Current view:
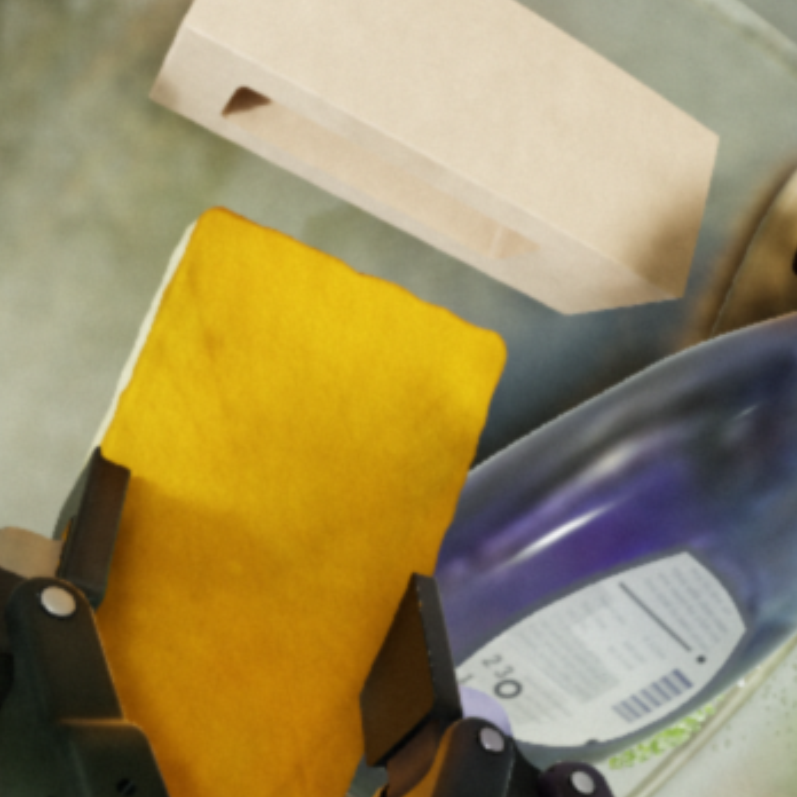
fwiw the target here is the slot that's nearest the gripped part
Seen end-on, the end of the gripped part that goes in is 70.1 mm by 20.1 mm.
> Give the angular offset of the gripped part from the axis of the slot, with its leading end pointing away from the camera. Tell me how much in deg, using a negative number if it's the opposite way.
1
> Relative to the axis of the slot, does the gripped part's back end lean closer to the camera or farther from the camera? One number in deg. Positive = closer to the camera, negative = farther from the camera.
1
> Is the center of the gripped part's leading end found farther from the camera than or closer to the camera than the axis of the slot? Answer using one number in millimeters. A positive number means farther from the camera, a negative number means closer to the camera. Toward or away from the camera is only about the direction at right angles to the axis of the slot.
2.0
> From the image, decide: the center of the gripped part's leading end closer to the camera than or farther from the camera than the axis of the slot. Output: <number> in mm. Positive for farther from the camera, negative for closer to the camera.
2.0
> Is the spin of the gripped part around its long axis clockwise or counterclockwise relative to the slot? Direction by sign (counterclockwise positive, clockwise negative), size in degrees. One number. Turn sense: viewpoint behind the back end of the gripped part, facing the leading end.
-2
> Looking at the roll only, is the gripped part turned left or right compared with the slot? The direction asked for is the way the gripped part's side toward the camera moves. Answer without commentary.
right
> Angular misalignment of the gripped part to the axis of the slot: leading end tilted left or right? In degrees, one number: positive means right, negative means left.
-2
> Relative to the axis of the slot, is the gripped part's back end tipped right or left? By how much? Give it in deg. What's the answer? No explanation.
2 degrees right
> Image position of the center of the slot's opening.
[381, 181]
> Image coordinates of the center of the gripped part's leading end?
[355, 276]
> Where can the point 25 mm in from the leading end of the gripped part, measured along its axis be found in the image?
[312, 391]
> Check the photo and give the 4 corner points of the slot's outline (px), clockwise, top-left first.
[241, 83], [545, 247], [494, 261], [216, 115]
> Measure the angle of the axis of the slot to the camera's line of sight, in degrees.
69
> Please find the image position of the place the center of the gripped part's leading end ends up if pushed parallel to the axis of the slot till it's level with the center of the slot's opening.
[390, 188]
